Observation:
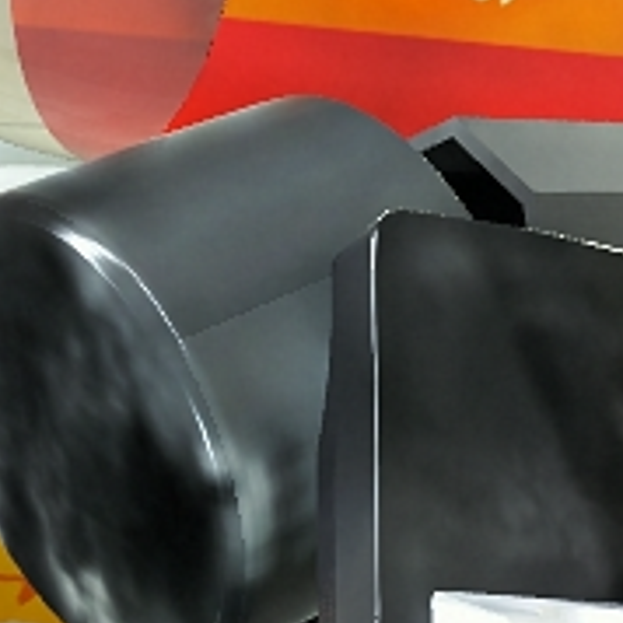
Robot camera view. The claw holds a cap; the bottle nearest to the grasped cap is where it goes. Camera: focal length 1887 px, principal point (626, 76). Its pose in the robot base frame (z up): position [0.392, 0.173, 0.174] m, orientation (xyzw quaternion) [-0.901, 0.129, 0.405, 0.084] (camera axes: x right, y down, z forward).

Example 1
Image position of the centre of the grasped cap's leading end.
(361, 315)
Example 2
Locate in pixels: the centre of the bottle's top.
(436, 309)
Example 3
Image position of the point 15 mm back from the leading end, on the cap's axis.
(190, 394)
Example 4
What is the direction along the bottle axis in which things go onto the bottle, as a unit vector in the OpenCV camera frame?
[0.75, 0.05, 0.66]
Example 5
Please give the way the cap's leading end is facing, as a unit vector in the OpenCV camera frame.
[0.66, -0.26, 0.71]
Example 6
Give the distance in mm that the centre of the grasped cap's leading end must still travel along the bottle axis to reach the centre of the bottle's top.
6.4 mm
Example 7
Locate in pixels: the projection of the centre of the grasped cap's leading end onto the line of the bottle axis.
(364, 312)
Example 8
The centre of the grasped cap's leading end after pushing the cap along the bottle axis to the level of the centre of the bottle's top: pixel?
(434, 312)
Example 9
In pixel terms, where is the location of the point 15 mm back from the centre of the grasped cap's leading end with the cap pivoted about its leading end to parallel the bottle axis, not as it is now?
(172, 323)
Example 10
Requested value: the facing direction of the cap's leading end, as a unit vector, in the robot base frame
[0.00, 0.32, -0.95]
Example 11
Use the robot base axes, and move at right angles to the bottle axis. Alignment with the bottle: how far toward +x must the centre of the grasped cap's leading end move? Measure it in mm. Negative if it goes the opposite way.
0.4
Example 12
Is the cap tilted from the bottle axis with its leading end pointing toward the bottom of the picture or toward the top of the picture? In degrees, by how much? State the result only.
Up, 18 degrees
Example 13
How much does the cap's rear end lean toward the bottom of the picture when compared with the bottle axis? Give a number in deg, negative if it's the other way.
18
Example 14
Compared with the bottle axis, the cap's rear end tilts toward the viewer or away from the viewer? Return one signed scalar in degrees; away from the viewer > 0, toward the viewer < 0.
-4
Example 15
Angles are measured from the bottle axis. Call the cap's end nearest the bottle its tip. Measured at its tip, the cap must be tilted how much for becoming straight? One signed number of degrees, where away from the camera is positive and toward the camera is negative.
-4°
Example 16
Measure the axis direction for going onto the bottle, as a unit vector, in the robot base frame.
[0.00, 0.00, -1.00]
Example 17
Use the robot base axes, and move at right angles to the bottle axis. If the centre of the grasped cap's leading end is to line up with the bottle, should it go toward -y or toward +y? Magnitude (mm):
+y, 0.1 mm
